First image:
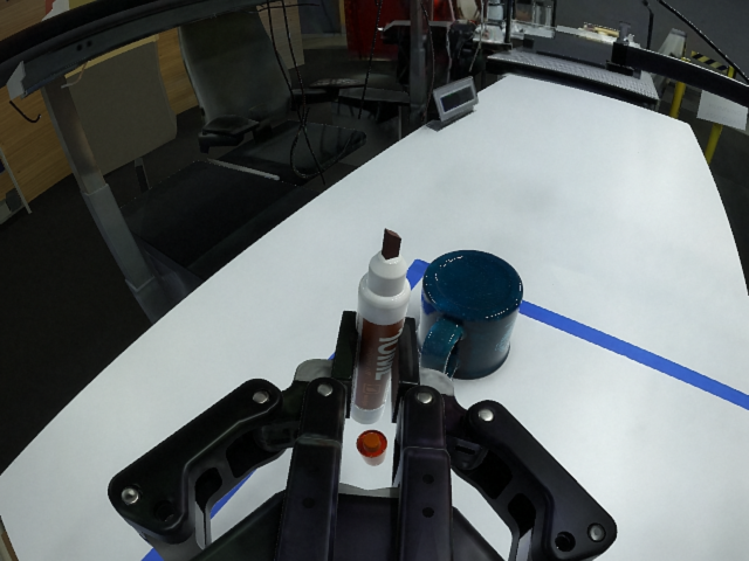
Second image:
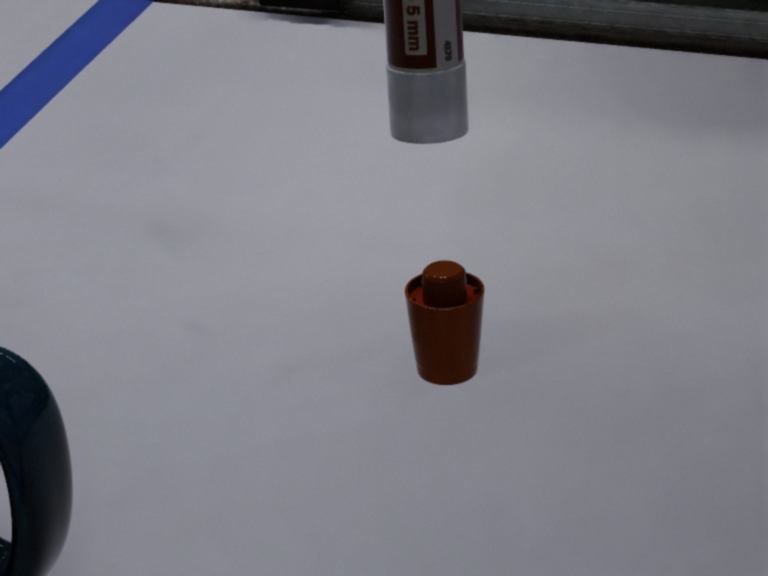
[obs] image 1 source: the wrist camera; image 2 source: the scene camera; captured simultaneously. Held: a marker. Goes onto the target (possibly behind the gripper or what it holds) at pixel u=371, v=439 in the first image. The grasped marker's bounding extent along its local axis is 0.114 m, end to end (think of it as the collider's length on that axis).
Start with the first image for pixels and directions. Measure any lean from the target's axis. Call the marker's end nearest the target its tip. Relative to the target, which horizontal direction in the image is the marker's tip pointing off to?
Left

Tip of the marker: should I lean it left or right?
Right.

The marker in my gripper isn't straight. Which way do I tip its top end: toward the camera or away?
Away from the camera.

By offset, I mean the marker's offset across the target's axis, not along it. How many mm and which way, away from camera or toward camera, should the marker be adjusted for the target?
2.1 mm toward the camera.

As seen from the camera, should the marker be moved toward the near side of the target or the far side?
near

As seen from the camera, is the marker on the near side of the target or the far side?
far
